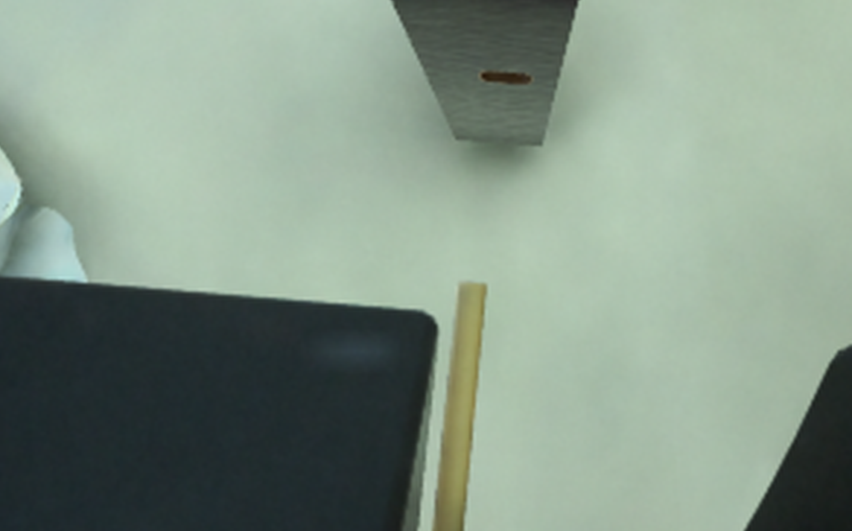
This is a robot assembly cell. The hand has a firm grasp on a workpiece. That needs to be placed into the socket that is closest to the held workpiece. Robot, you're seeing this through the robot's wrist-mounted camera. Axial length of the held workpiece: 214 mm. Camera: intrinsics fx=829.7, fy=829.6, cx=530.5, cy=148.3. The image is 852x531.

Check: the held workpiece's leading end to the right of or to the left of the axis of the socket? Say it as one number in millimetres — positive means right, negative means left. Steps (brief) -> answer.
Leading end at (472, 282), socket at (506, 77)
Gap along the axis ≈ 30.9 mm
Pushed straight in, it lands at (488, 72)
Its miss has a component of 17.8 px left
Scale that way ≈ 6.65 px/mm
Offset = 17.8 / 6.65 = 2.7 mm
So: -2.7

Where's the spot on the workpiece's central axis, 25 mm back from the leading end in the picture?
(454, 462)

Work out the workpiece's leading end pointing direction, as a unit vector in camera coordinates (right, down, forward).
[0.09, -0.99, 0.12]

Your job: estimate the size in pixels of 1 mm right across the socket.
6.6

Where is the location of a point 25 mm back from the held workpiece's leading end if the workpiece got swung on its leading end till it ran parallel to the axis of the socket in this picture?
(458, 463)
